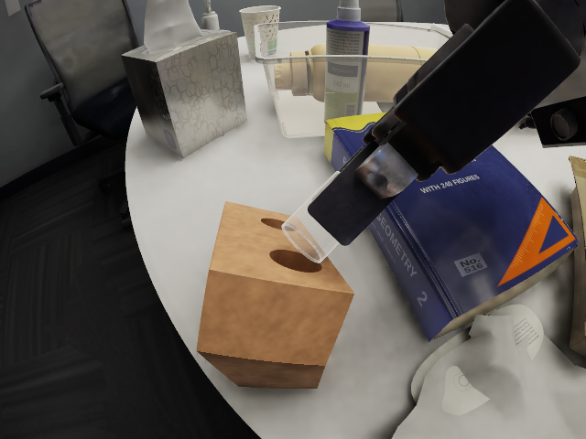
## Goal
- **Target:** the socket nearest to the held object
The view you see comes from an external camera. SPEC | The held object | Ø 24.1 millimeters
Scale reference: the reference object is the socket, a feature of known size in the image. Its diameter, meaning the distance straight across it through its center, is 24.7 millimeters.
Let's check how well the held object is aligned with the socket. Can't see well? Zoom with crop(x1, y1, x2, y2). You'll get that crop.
crop(240, 200, 340, 300)
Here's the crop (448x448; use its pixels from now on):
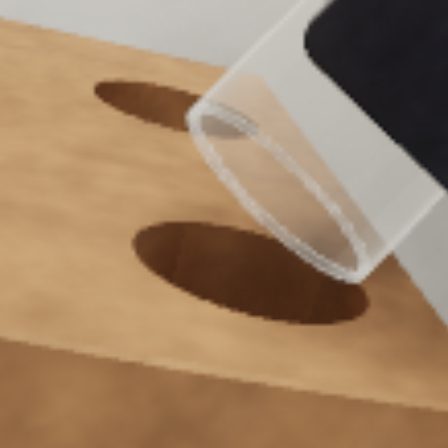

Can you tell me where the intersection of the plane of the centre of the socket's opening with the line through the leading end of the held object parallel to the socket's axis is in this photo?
(255, 270)

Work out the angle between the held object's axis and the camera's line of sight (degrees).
76°

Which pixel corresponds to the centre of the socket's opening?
(251, 270)

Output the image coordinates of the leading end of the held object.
(277, 194)

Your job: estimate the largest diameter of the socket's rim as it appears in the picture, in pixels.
244 px

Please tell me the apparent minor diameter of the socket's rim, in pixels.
81 px

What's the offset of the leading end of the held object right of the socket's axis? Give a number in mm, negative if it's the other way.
0

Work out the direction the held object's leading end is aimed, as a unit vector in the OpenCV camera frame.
[-0.67, 0.71, 0.21]

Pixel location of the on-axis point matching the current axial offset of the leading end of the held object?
(273, 193)

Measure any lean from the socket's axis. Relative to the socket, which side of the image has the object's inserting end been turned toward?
Left

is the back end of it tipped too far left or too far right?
right

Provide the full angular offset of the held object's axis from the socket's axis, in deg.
28°
